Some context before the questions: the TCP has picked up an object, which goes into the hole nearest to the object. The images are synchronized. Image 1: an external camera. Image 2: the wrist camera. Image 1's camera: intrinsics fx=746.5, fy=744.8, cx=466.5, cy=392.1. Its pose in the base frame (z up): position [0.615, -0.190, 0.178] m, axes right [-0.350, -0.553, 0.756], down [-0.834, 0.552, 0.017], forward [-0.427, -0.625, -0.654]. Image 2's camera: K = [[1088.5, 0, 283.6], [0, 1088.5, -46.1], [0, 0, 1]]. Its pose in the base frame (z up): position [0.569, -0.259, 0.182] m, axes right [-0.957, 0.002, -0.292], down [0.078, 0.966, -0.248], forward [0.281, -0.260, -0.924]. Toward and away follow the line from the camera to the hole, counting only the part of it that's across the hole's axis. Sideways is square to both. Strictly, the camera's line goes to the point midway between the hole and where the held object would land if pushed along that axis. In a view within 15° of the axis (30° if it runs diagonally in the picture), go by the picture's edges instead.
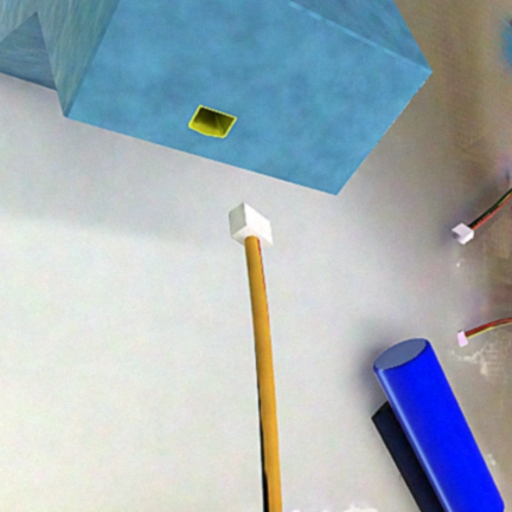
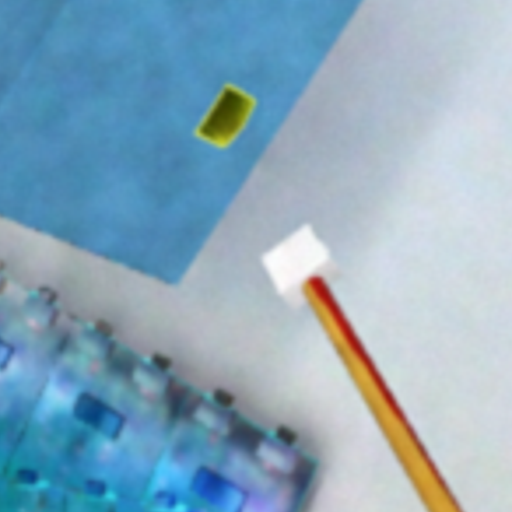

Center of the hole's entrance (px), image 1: [211, 123]
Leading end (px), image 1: [248, 217]
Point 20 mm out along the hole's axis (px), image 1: [242, 206]
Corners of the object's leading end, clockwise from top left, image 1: [226, 214], [243, 200], [269, 220], [253, 233]
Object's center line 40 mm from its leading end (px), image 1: [296, 427]
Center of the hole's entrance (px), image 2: [227, 117]
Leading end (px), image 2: [292, 249]
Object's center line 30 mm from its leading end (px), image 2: [433, 499]
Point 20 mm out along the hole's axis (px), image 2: [307, 194]
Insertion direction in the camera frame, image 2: [-0.47, -0.28, 0.83]
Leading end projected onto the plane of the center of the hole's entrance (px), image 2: [179, 129]
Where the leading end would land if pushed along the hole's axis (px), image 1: [203, 94]

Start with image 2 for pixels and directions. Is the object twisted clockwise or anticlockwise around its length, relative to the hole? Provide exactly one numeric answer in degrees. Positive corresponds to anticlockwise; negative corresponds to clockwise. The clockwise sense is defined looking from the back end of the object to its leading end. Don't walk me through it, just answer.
-19

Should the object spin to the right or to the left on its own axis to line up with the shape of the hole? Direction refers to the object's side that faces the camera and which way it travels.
Left

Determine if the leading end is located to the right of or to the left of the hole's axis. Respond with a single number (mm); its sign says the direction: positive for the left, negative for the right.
5.1

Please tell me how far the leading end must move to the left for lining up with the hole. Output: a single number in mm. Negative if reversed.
-5.1

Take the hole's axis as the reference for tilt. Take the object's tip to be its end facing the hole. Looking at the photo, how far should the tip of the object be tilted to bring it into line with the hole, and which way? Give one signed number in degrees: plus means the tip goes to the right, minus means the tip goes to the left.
-9°

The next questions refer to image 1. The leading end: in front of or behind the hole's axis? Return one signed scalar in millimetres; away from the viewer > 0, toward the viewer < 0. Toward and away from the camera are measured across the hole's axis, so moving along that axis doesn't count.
-6.3

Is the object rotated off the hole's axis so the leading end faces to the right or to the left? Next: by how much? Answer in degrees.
Right, 5°

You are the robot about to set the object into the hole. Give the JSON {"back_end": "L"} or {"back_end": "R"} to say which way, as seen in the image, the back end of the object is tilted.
{"back_end": "L"}
